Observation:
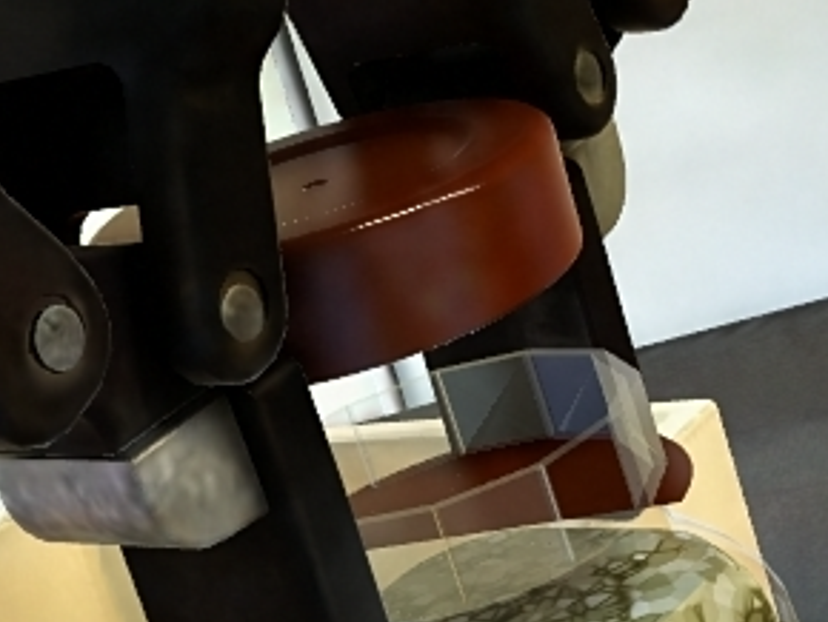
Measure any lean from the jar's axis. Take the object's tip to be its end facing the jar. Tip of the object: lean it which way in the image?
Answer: Right
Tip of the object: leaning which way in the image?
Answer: Left
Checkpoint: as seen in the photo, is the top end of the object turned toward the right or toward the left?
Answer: right
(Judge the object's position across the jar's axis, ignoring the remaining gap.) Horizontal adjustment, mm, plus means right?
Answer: 4 mm
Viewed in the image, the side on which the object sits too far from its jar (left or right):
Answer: Left
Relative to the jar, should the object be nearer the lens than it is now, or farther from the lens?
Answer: Nearer
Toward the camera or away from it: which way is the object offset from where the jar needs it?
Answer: Away
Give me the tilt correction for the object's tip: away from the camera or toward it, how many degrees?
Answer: Toward the camera, 3°
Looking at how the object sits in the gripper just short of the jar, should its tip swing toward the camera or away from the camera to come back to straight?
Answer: Its tip should swing 3° toward the camera.
